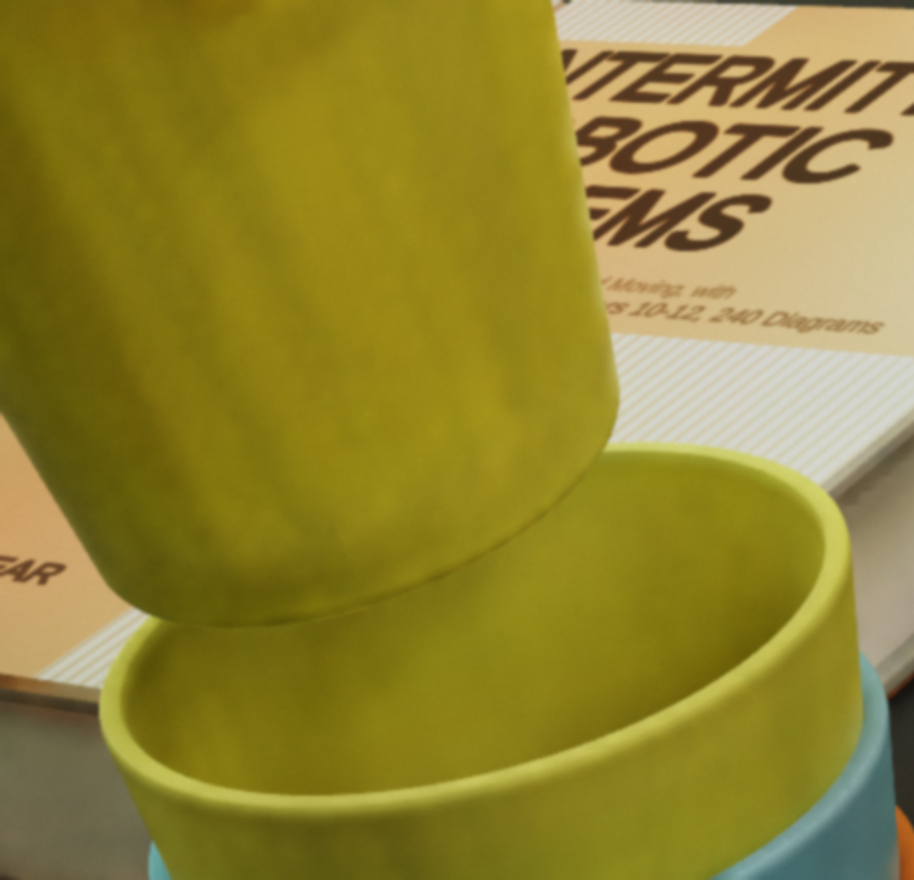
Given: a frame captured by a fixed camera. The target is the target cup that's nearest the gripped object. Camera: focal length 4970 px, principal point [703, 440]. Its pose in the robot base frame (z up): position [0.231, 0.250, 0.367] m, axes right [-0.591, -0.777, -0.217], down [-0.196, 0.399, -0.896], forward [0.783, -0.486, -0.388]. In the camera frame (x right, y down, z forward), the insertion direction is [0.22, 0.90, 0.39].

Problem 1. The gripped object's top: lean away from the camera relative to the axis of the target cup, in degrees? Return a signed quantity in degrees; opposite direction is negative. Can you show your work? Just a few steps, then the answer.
If it were straight, the gripped object would be seen about 68° from end-on
It's seen about 63° from end-on
Its top leans 68 - 63 = 5° nearer to the camera, so its lower end points further from the camera
Answer: -5

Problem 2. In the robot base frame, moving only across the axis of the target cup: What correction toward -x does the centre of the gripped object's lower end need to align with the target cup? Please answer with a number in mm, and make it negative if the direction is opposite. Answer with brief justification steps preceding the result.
Move to the right ≈ 7.3 mm, along [-0.47, -0.88, 0.00]
Move further from the camera ≈ -2.3 mm, along [0.88, -0.47, 0.00]
x: 7.3 × -0.47 + -2.3 × 0.88 = -5.5 mm
Answer: 5.5

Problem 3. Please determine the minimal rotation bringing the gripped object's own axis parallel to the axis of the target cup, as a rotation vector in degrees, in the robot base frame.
[7, 2, 0]

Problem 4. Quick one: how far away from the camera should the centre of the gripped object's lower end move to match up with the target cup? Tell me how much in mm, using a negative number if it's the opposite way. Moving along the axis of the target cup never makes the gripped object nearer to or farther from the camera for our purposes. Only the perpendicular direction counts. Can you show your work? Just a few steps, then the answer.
Lower end at [361, 479], target cup at [471, 611]
Gap along the axis ≈ 16.3 mm
Pushed straight in, it lands at [400, 621]
Its miss has a component of 9.3 px further from the camera
Scale that way ≈ 3.99 px/mm
Offset = 9.3 / 3.99 = 2.3 mm
Answer: -2.3

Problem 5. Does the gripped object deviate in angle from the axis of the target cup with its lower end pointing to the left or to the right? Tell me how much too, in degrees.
right, 5 degrees

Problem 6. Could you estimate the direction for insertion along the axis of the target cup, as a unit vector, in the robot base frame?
[0.00, 0.00, -1.00]

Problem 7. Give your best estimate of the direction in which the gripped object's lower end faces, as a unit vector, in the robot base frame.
[0.04, -0.12, -0.99]

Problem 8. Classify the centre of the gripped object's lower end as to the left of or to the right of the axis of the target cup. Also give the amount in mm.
left, 7.3 mm

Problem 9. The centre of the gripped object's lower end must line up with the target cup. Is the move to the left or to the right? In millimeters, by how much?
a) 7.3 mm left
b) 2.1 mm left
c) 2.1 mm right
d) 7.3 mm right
d
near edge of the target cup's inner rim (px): [515, 764]
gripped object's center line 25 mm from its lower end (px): [281, 269]
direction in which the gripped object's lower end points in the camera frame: [0.28, 0.83, 0.47]
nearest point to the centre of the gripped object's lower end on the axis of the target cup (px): [433, 469]
